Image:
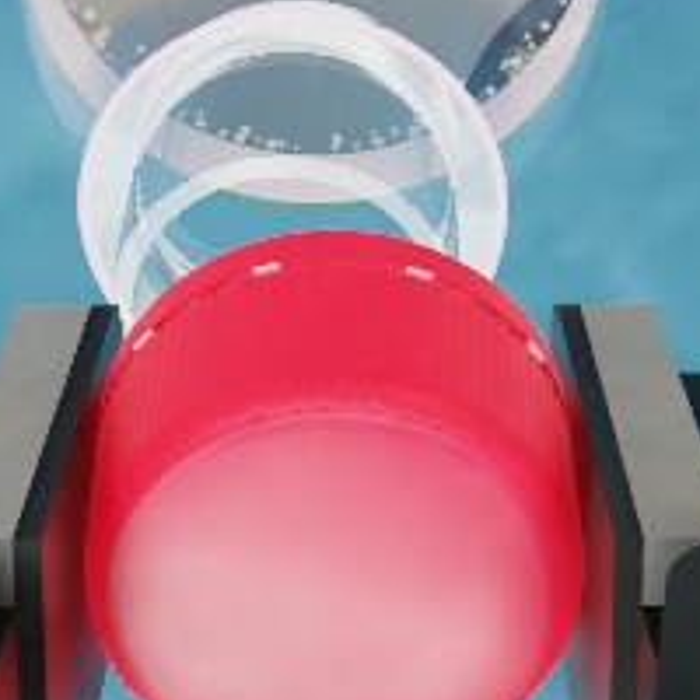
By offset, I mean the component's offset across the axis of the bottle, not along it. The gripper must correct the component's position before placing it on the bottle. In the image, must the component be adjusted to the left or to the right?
To the left
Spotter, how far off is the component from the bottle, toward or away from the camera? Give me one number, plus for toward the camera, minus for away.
-1.9 mm
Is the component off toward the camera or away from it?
away
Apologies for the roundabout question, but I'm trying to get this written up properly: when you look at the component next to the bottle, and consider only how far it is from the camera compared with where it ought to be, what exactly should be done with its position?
Move it closer to the camera
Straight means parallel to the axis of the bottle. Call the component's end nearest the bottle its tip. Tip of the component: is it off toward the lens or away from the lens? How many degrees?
Toward the lens, 4°
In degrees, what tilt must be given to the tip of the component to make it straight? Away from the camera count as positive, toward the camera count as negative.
+4°
